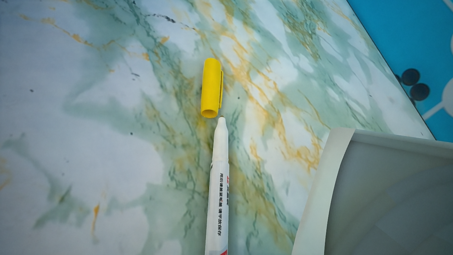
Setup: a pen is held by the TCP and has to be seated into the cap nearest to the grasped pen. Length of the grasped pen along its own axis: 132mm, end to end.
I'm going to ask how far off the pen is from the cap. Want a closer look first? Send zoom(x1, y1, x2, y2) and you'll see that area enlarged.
zoom(180, 80, 280, 180)
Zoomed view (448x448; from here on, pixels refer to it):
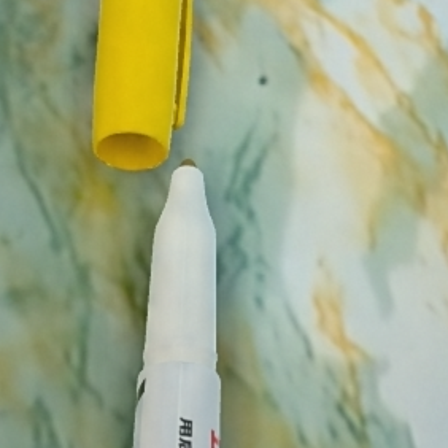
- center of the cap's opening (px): (130, 151)
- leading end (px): (188, 159)
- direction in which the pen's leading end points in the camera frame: [0.02, -0.84, 0.55]
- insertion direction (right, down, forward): [0.03, -0.87, 0.50]
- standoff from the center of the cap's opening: 2.3 mm
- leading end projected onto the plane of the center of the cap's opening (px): (188, 145)
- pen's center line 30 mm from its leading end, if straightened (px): (180, 364)
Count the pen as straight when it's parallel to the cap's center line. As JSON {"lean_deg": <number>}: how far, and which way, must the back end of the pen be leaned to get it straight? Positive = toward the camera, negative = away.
{"lean_deg": -3.4}
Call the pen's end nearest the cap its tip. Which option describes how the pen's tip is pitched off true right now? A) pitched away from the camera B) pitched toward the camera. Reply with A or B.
A
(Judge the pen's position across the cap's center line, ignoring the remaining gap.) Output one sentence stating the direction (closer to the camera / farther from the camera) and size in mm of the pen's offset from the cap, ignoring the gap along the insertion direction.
The pen is 2.5 mm closer to the camera.
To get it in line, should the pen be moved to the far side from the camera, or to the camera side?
To the far side from the camera, 2.5 mm.
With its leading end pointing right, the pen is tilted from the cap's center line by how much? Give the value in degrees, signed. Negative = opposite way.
0.2
